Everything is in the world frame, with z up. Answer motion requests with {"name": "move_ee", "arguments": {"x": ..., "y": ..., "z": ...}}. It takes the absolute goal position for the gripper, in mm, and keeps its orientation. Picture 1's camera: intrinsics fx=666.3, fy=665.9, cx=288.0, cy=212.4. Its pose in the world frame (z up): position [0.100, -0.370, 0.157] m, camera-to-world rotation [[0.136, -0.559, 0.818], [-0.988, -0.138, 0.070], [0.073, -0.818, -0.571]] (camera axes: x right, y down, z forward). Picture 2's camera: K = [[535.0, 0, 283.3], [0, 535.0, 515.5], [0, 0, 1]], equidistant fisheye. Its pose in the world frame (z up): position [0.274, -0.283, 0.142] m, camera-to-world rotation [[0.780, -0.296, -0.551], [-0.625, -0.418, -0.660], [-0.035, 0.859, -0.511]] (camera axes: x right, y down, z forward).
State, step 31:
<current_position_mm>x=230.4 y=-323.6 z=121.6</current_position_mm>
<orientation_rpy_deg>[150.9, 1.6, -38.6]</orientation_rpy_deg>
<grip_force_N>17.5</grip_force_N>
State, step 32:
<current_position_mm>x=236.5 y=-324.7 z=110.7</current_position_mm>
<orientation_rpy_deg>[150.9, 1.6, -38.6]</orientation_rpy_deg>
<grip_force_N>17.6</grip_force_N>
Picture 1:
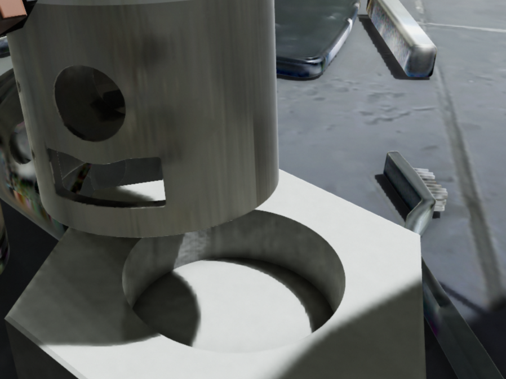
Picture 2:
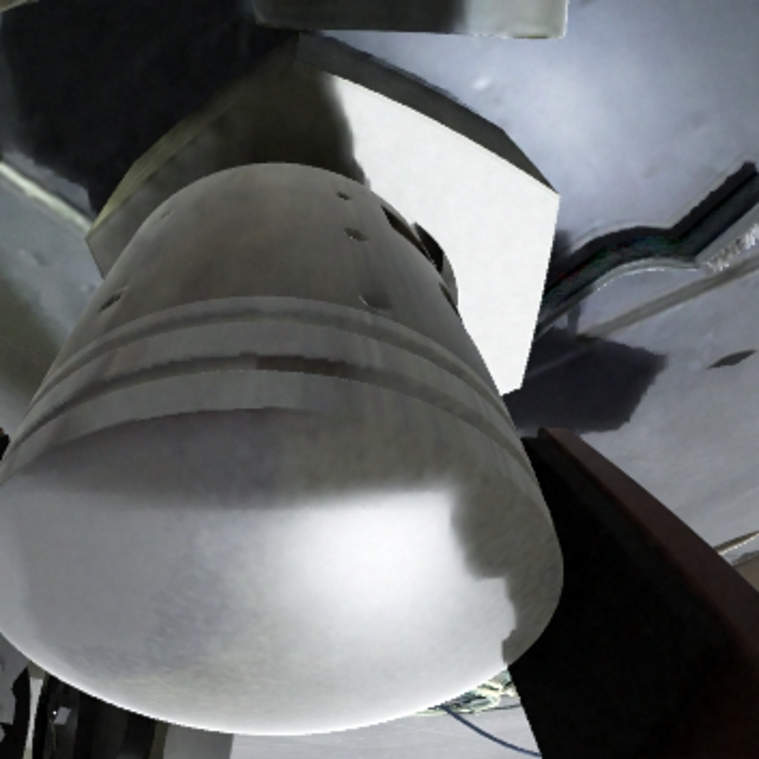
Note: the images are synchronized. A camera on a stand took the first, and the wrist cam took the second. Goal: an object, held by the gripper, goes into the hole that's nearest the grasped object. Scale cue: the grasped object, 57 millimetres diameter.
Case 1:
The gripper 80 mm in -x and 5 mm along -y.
{"name": "move_ee", "arguments": {"x": 156.5, "y": -329.7, "z": 110.7}}
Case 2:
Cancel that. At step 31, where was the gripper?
x=230.4 y=-323.6 z=121.6
